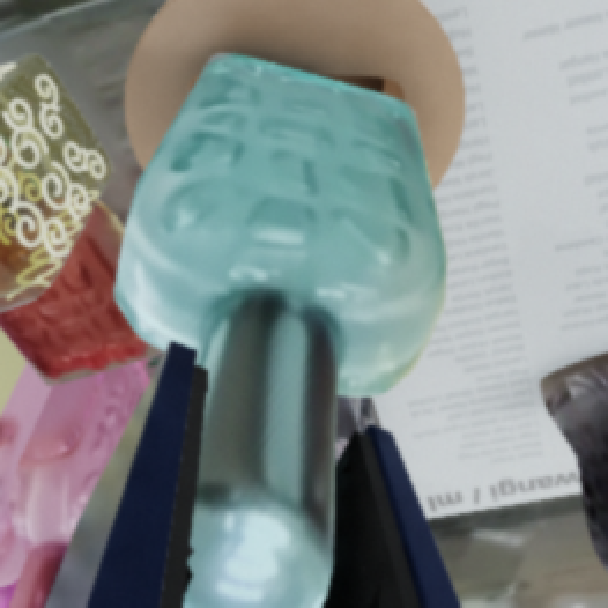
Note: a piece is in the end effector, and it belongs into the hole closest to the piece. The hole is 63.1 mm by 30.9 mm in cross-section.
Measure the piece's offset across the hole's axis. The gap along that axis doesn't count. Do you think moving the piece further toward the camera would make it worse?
Yes
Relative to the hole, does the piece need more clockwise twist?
No.
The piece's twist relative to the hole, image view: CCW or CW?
CW
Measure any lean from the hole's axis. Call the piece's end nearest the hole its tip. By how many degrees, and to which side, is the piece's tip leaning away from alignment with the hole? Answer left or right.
4 degrees, right
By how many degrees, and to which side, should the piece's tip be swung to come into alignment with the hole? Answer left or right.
4 degrees, left
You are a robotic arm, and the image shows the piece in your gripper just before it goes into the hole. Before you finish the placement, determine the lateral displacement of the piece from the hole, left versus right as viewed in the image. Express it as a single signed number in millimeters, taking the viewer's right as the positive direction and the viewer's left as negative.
+2.5 mm
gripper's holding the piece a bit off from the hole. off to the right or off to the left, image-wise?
to the right
